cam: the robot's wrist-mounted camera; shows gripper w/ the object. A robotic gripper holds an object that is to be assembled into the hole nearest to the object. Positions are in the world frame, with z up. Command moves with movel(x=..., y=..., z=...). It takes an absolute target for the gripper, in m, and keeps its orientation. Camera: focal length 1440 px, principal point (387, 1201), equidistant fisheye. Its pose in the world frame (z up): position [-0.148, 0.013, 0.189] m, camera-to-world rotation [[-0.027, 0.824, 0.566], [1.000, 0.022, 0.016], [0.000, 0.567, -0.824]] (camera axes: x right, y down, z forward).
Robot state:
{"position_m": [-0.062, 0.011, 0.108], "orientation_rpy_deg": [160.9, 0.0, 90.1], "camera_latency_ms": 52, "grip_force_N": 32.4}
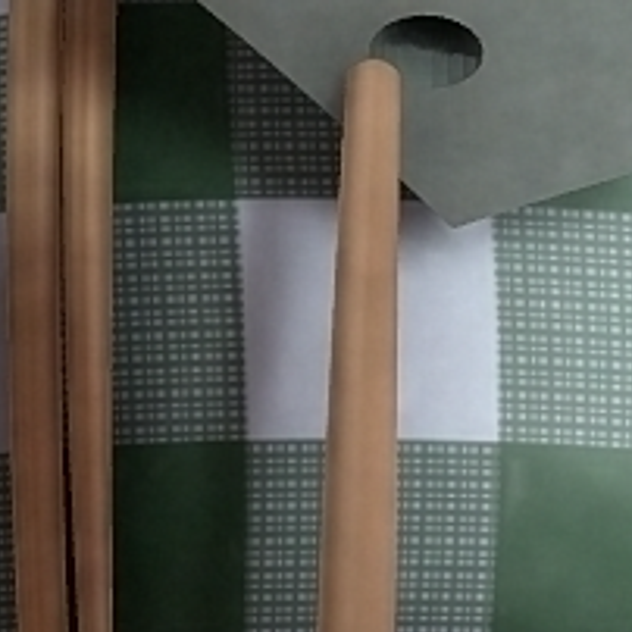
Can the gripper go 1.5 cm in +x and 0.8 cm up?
movel(x=-0.047, y=0.011, z=0.116)

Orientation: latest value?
[160.9, 0.0, 90.1]

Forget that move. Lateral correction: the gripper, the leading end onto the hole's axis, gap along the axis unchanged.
movel(x=-0.062, y=0.015, z=0.108)
